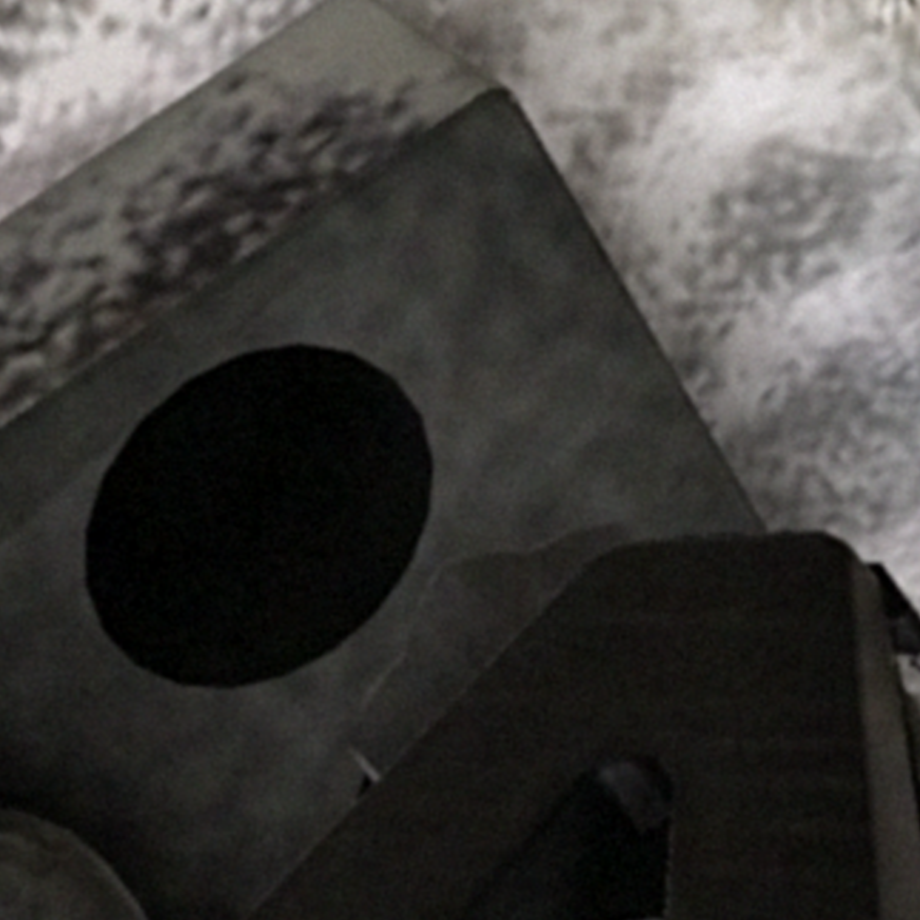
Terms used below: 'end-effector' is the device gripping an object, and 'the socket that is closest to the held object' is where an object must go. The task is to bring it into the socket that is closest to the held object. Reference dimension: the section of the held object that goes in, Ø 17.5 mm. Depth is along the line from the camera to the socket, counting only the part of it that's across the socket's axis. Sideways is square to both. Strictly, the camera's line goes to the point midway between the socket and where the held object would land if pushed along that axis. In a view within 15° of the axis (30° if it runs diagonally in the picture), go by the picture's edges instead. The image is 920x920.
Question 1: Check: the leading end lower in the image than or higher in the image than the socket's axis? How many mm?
2.7 mm higher

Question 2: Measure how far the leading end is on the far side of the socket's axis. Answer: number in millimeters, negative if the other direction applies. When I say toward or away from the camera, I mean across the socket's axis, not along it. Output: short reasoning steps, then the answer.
Leading end at (514, 686), socket at (263, 520)
Gap along the axis ≈ 17.6 mm
Pushed straight in, it lands at (328, 505)
Its miss has a component of 35.2 px away from the camera
Scale that way ≈ 15.97 px/mm
Offset = 35.2 / 15.97 = 2.2 mm
Answer: 2.2

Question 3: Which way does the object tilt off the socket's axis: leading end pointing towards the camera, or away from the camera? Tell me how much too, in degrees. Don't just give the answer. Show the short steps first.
Leading end at (514, 686)
10 mm back along its center line: (641, 802)
If it were straight, that would be at (636, 807)
The difference has a component of 0.1 px away from the camera
At about 15.56 px/mm, that's 0.1 / 15.56 = 0.0 mm
Its rear end leans asin(0.0 / 10) = 0° that way
Answer: 0 degrees

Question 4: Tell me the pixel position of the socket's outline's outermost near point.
(149, 409)

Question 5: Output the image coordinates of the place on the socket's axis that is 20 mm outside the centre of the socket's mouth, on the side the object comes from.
(473, 734)

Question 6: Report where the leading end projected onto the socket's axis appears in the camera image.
(445, 706)
